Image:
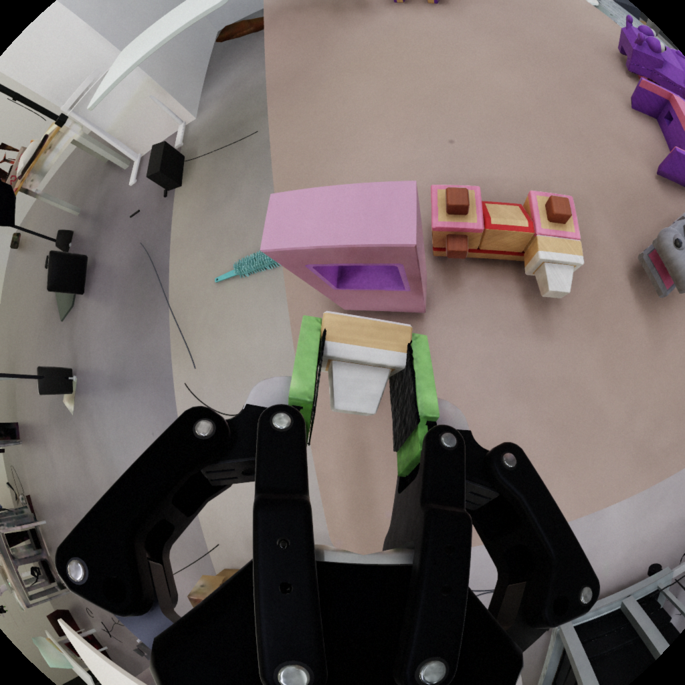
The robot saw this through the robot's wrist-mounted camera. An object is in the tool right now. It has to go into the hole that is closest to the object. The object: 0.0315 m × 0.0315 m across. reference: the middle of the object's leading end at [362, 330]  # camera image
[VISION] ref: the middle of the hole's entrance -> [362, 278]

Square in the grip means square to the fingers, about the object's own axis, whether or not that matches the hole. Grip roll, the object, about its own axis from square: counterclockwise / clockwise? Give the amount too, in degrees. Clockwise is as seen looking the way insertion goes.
counterclockwise, 1°

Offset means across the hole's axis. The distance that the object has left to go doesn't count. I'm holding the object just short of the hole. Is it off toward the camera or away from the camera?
It's off toward the camera.

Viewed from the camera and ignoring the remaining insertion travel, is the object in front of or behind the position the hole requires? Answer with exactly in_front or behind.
in_front

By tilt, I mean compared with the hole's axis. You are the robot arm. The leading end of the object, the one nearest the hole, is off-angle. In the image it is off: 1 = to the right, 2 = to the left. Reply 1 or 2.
1

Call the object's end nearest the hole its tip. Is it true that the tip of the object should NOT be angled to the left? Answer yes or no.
no

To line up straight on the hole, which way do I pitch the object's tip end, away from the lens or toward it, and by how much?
Toward the lens, 11°

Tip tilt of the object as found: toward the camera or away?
As found, the tip is tilted 11° away from the camera.

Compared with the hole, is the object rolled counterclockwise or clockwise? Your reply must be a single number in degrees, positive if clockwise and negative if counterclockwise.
21

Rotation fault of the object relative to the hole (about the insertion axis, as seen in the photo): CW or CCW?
CW

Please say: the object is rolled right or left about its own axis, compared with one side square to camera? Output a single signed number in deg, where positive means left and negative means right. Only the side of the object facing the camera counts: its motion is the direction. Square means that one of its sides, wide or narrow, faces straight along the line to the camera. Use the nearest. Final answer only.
-7
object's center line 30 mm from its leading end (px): [352, 407]
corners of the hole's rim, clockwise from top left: [311, 266], [397, 265], [405, 289], [337, 288]
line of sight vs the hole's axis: 73°
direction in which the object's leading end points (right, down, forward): [0.13, -0.95, 0.27]
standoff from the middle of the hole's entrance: 27.2 mm
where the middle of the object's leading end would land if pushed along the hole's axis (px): [367, 264]
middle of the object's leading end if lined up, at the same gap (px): [358, 335]
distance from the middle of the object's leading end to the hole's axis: 21.5 mm
